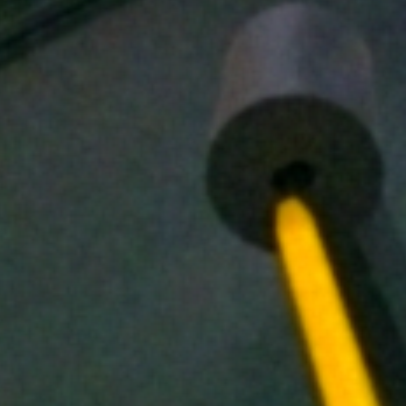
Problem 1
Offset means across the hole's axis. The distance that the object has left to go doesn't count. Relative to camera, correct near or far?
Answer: Near

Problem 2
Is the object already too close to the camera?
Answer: No

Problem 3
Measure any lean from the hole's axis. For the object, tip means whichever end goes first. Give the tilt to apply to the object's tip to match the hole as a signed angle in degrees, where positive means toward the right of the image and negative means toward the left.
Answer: +10°

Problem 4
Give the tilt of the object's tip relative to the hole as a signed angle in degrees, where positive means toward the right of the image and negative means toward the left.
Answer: -10°

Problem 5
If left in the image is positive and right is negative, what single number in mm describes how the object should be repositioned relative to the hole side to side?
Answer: -0.9 mm

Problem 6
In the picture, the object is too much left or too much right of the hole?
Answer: Too much left

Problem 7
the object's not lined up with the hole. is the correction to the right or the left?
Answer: to the right
